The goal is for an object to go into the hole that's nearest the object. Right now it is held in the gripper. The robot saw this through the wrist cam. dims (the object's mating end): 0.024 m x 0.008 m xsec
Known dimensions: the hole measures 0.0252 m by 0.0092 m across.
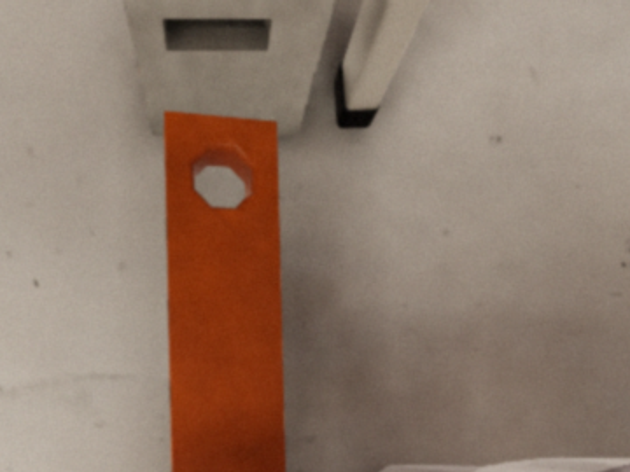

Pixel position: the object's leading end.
(219, 127)
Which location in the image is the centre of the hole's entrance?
(217, 35)
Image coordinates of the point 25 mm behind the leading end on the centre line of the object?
(222, 240)
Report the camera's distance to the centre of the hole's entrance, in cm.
14.6 cm
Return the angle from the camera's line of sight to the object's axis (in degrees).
57
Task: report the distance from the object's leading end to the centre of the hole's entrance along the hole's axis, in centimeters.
2.82
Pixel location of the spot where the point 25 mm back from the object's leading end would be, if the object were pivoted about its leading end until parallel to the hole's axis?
(224, 241)
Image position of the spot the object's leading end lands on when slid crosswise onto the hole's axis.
(221, 152)
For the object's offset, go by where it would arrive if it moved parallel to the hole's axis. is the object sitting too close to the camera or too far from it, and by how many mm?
too close to the camera, 9.5 mm
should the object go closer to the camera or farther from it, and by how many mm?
farther from the camera, 9.5 mm
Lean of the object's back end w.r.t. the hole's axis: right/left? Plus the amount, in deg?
1 deg left
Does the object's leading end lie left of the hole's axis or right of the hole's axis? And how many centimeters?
0.03 cm left
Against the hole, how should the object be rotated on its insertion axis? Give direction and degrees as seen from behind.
Anticlockwise 7°
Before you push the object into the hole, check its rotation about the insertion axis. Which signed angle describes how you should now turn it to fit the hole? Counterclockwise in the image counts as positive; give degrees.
+7°
